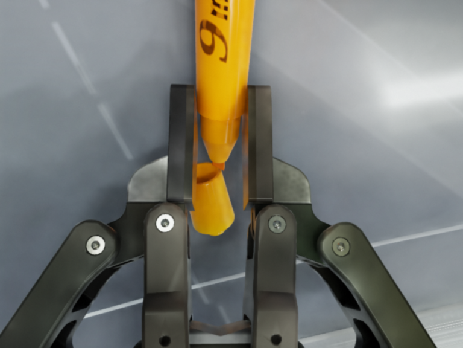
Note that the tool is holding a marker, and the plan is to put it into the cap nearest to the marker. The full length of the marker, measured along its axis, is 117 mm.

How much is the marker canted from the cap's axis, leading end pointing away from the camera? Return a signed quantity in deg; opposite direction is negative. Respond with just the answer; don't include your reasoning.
6
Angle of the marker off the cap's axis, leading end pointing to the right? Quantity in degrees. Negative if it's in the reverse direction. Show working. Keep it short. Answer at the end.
Leading end at (219, 168)
50 mm back along its center line: (225, 40)
If it were straight, that would be at (189, 39)
The difference has a component of 33.5 px to the right
At about 3.2 px/mm, that's 33.5 / 3.2 = 10.5 mm
Its rear end leans asin(10.5 / 50) = 12° that way, so its leading end points to the left
=> -12
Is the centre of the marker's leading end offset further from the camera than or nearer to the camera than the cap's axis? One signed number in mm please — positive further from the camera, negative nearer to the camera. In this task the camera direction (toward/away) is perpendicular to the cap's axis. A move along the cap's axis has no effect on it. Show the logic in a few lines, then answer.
Leading end at (219, 168), cap at (201, 173)
Gap along the axis ≈ 2.4 mm
Pushed straight in, it lands at (220, 173)
Its miss has a component of 5.3 px nearer to the camera
Scale that way ≈ 1.4 px/mm
Offset = 5.3 / 1.4 = 3.8 mm
=> -3.8
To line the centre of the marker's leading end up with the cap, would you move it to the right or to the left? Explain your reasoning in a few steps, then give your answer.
Leading end at (219, 168), cap at (201, 173)
Gap along the axis ≈ 2.4 mm
Pushed straight in, it lands at (220, 173)
Its miss has a component of 18.9 px to the right
Scale that way ≈ 2.55 px/mm
Offset = 18.9 / 2.55 = 7.4 mm
=> left
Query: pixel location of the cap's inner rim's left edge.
(184, 177)
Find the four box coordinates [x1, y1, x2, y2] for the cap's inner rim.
[184, 163, 218, 183]
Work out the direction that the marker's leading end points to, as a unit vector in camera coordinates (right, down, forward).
[-0.05, 0.78, 0.62]
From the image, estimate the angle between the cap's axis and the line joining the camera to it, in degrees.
57
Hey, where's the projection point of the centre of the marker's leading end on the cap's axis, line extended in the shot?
(200, 168)
